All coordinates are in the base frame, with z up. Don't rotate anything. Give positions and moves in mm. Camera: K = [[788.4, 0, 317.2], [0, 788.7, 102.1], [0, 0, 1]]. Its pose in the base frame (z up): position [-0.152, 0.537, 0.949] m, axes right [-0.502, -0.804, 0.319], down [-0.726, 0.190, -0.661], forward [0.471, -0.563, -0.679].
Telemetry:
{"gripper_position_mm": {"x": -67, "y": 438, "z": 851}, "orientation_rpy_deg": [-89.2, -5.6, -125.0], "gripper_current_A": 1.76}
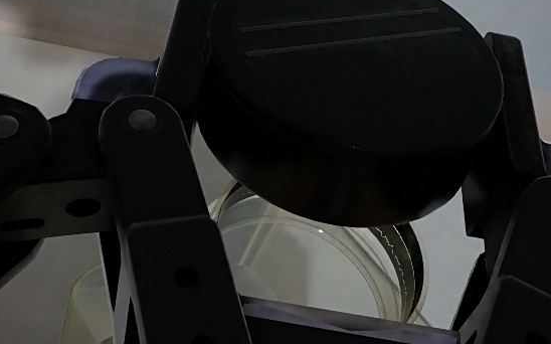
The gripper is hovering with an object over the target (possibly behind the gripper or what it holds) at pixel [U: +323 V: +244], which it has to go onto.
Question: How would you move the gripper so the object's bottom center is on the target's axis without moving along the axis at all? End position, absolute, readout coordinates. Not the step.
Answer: {"x": -79, "y": 438, "z": 851}

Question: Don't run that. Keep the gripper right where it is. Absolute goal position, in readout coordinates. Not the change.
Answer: {"x": -67, "y": 438, "z": 851}
